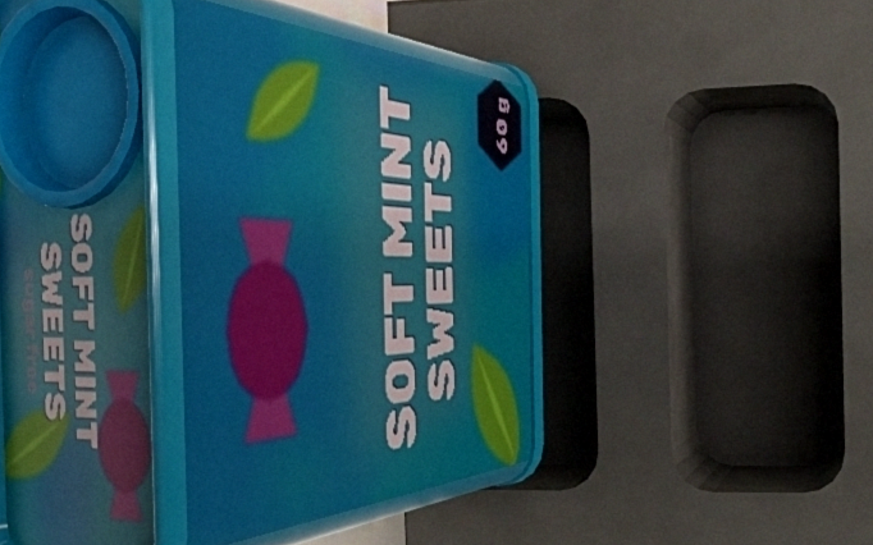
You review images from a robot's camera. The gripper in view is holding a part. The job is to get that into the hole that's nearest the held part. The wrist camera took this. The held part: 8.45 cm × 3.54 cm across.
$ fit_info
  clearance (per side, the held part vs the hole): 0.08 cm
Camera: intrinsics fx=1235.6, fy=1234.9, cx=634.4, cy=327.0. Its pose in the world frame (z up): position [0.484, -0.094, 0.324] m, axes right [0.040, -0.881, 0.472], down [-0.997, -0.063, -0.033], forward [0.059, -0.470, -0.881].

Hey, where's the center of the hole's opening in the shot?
[512, 296]
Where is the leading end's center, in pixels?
[465, 275]
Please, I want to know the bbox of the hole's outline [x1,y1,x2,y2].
[426, 95, 599, 491]
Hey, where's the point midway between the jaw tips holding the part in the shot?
[256, 276]
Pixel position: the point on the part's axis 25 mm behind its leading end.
[392, 276]
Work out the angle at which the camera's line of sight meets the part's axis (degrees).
32°
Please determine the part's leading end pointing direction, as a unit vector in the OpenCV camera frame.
[0.42, -0.04, 0.91]
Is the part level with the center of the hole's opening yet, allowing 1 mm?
No
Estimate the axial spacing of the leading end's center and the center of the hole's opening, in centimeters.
2.0 cm
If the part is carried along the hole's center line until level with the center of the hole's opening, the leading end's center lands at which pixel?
[495, 275]
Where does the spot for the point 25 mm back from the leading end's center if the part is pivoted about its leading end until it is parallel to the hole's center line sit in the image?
[419, 276]
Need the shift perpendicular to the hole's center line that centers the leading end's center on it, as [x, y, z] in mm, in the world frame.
[-4.5, -3.3, 2.1]
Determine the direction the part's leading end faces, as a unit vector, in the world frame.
[0.11, -0.79, -0.60]
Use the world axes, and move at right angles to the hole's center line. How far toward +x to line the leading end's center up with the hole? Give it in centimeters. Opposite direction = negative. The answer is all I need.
-0.5
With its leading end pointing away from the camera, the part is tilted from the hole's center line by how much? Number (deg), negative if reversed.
-13
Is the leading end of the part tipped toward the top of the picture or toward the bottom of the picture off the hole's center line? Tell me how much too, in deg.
Down, 1°
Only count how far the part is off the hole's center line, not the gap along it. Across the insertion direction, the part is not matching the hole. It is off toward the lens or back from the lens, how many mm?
Back from the lens, 4 mm.
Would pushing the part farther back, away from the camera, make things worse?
Yes
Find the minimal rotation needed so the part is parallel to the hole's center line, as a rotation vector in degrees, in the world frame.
[13, 1, 1]
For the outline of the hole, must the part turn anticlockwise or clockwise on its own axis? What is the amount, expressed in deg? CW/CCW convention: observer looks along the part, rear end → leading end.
Anticlockwise, 1°
